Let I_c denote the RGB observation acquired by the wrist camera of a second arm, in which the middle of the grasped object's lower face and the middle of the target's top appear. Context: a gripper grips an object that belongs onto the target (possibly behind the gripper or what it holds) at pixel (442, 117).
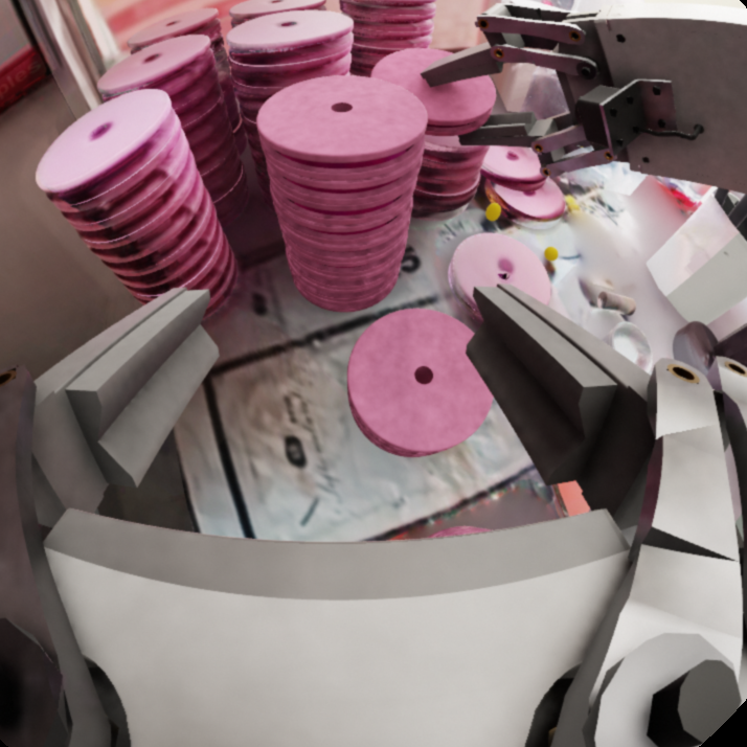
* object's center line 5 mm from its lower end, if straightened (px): (432,89)
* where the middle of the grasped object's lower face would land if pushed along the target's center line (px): (426,127)
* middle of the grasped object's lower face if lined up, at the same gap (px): (448,86)
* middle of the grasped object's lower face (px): (432,95)
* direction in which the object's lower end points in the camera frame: [0.06, 0.15, 0.99]
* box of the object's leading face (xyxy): [371, 62, 490, 136]

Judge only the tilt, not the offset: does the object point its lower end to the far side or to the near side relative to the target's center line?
far side

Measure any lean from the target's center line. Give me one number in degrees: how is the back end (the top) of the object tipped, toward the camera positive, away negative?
+14°

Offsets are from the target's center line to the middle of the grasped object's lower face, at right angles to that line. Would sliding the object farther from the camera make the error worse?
No
